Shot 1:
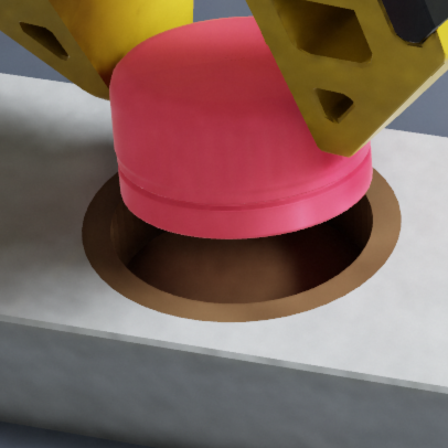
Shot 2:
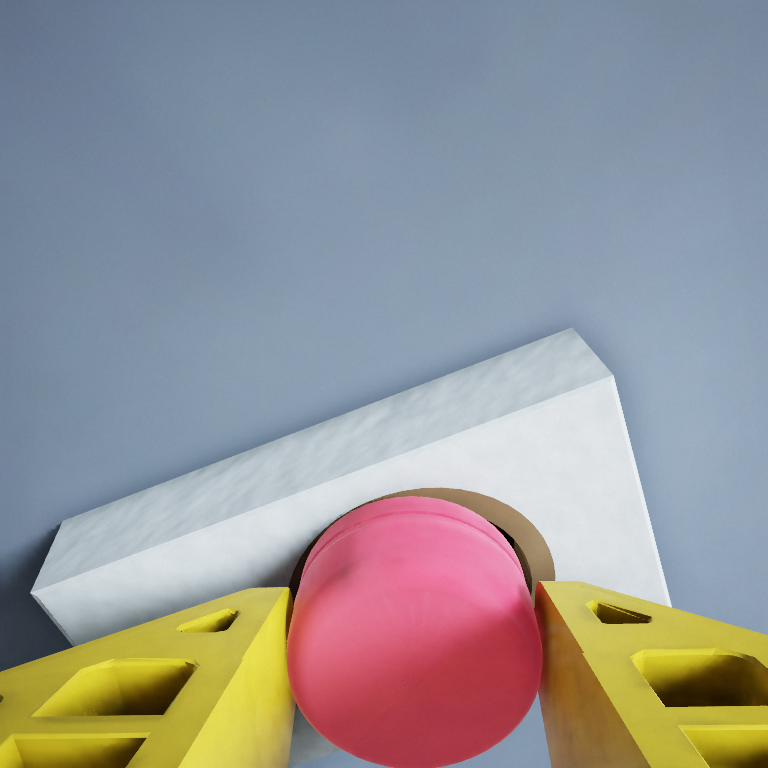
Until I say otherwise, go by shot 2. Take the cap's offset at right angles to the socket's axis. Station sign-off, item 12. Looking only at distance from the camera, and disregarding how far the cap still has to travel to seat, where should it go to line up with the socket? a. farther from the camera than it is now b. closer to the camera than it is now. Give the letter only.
a

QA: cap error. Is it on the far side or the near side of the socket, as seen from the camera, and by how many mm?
Near side, 4.1 mm

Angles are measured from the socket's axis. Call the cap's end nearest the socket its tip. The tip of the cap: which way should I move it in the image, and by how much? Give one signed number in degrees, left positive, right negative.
6°

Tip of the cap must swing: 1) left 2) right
1

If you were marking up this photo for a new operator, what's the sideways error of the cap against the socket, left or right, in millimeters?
Left, 1.3 mm

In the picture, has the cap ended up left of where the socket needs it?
Yes

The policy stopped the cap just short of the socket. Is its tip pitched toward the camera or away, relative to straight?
Its tip is pitched away from the camera.

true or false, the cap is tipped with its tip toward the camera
false
